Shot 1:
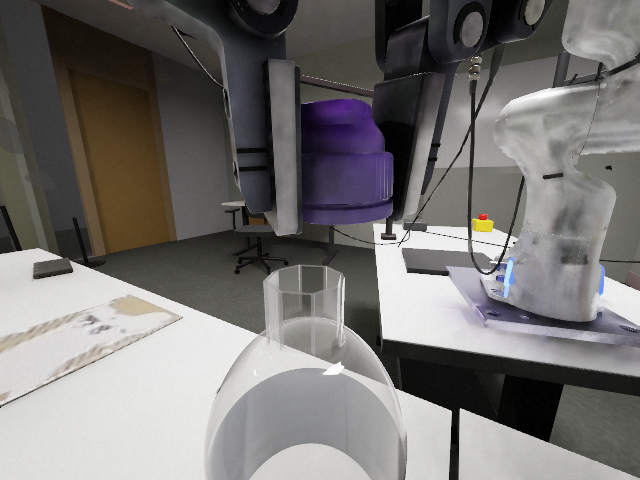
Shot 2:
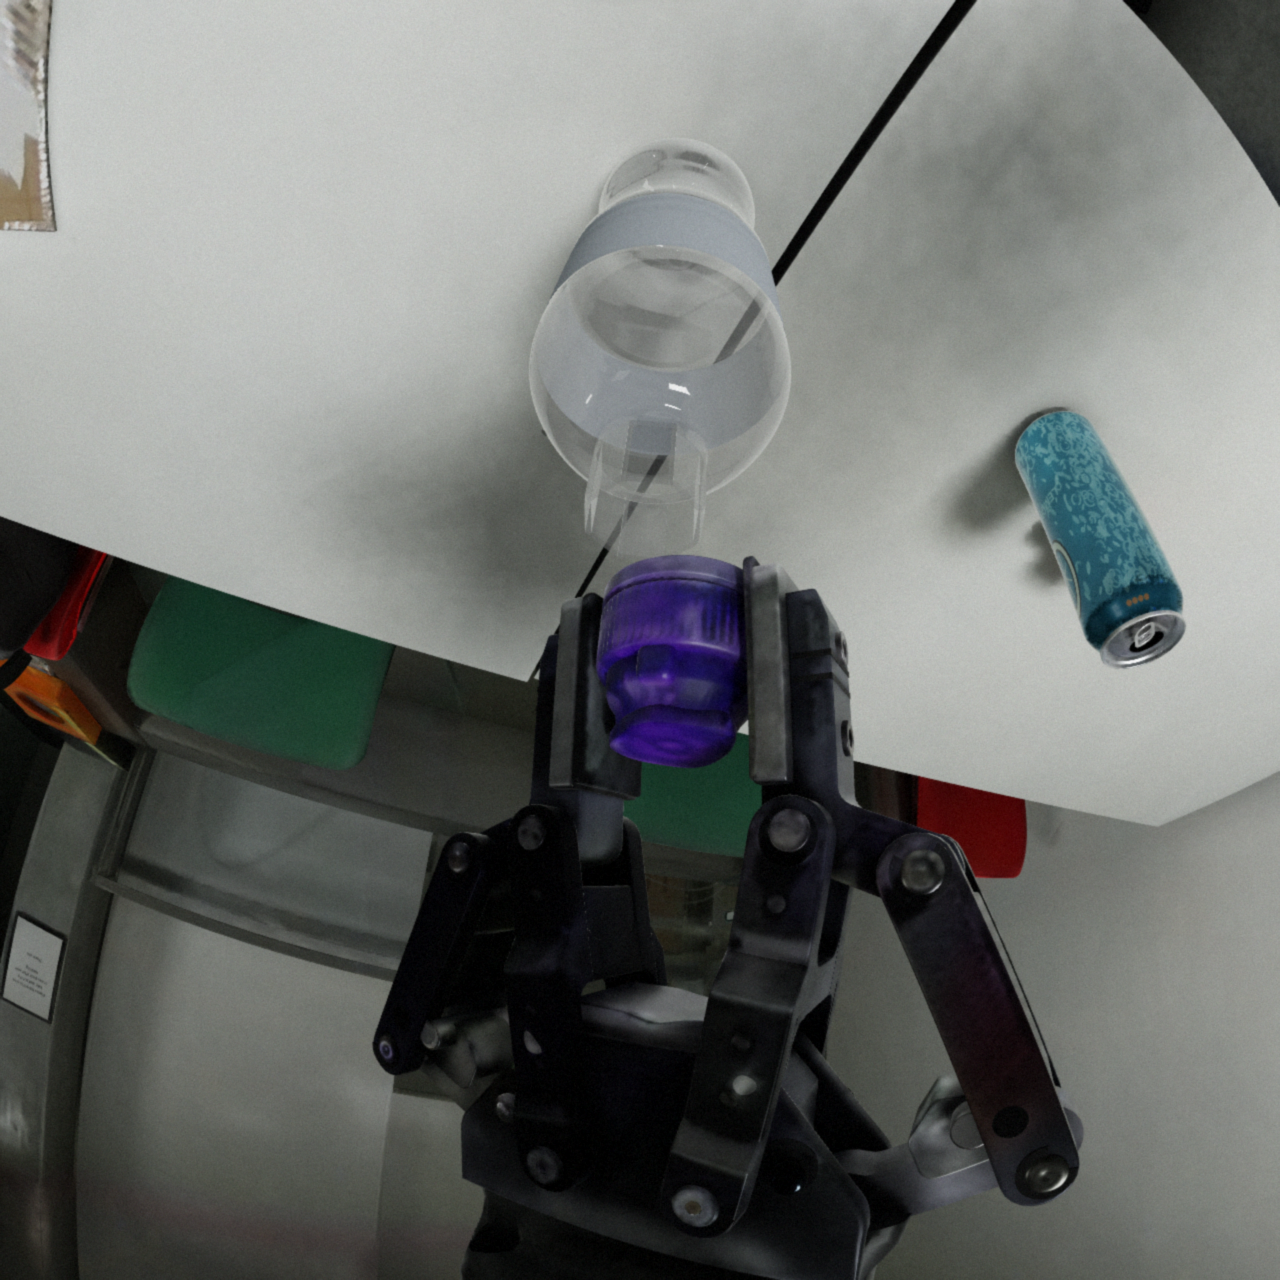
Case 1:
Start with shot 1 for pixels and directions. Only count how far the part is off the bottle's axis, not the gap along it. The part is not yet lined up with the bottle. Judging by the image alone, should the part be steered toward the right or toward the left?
Toward the left
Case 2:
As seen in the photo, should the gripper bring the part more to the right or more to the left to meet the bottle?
It should bring it more to the left.
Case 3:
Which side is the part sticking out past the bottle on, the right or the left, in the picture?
right
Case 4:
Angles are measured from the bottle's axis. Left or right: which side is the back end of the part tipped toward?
Left
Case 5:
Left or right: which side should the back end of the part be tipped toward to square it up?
Right
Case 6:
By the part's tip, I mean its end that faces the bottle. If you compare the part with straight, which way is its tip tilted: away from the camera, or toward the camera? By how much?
Away from the camera, 5 degrees
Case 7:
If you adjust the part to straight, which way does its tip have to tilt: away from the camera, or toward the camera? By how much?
Toward the camera, 5 degrees
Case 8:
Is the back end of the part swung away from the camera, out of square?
No
